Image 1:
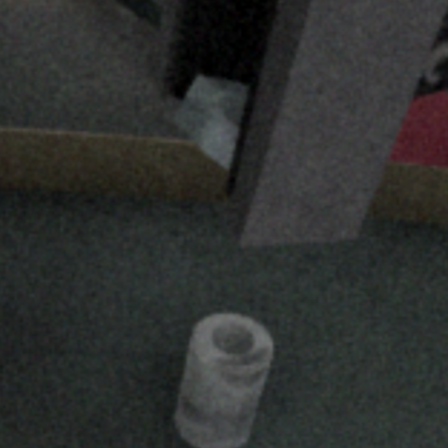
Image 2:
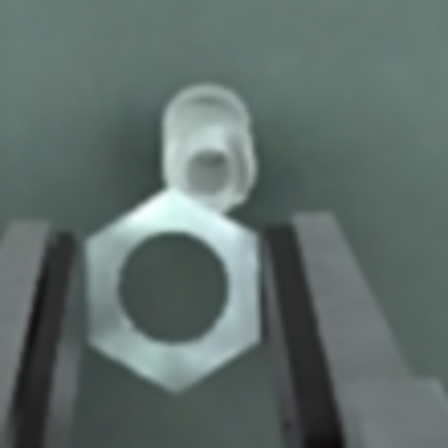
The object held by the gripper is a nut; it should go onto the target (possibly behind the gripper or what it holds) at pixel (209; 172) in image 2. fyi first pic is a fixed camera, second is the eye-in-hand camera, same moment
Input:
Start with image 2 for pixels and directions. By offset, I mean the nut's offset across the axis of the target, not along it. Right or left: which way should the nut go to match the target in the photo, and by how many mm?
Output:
Right, 5 mm
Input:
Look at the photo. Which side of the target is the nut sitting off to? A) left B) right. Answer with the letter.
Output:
A
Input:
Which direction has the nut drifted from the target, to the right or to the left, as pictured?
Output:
It has drifted to the left.
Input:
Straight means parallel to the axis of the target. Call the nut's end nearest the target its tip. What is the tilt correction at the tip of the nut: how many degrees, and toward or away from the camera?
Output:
19° toward the camera
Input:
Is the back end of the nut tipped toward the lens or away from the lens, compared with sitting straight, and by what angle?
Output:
Toward the lens, 19°
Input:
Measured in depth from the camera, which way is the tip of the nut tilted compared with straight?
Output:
Away from the camera
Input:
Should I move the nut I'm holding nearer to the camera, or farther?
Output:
I should move it nearer.
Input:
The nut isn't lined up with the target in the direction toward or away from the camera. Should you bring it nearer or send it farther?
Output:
Nearer
